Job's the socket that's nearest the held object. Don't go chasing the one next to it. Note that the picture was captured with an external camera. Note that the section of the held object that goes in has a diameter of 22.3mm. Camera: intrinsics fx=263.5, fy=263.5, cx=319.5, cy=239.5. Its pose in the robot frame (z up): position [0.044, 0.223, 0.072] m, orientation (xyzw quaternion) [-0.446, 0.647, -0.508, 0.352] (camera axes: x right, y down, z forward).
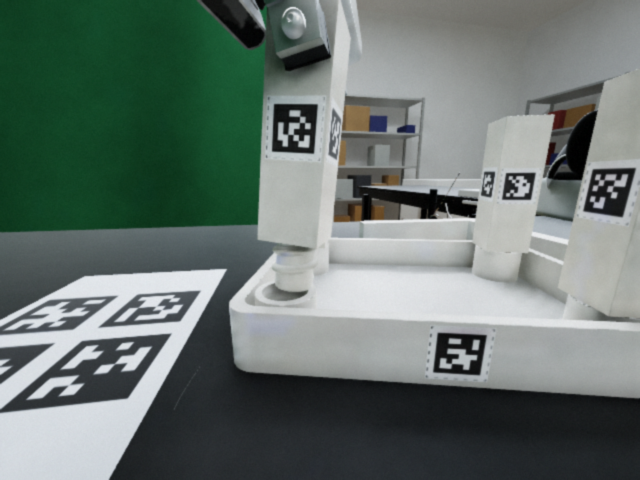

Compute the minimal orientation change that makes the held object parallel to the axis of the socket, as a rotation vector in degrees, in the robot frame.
[-6, 0, 0]
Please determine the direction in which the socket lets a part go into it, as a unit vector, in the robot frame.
[0.00, 0.00, -1.00]
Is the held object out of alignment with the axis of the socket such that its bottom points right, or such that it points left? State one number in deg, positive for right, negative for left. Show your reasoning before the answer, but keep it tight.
Bottom at (293, 285)
50 mm back along its center line: (300, 191)
If it were straight, that would be at (290, 191)
The difference has a component of 9.5 px right
At about 2.0 px/mm, that's 9.5 / 2.0 = 4.8 mm
Its upper end leans asin(4.8 / 50) = 6° that way, so its bottom points left
Answer: -6
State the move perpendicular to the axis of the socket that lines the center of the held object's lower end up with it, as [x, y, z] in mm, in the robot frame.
[-1.6, 4.9, 0.0]
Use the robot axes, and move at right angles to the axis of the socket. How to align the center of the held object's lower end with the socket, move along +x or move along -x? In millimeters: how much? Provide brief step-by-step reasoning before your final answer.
Move right ≈ -4.4 mm, along [-0.23, -0.97, 0.00]
Move to the far side ≈ -2.7 mm, along [0.97, -0.23, 0.00]
x: -4.4 × -0.23 + -2.7 × 0.97 = -1.6 mm
Answer: -x, 1.6 mm
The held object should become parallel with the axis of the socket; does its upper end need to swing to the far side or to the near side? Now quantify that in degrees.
near side, 1°
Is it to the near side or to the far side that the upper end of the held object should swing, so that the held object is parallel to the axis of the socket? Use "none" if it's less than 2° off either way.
none
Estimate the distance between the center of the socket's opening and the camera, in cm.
14.4 cm
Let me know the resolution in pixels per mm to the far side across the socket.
0.8
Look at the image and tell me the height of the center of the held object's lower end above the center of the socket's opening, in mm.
1.4 mm
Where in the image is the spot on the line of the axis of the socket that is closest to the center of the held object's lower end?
(285, 287)
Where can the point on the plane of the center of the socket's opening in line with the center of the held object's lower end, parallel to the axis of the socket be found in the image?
(293, 287)
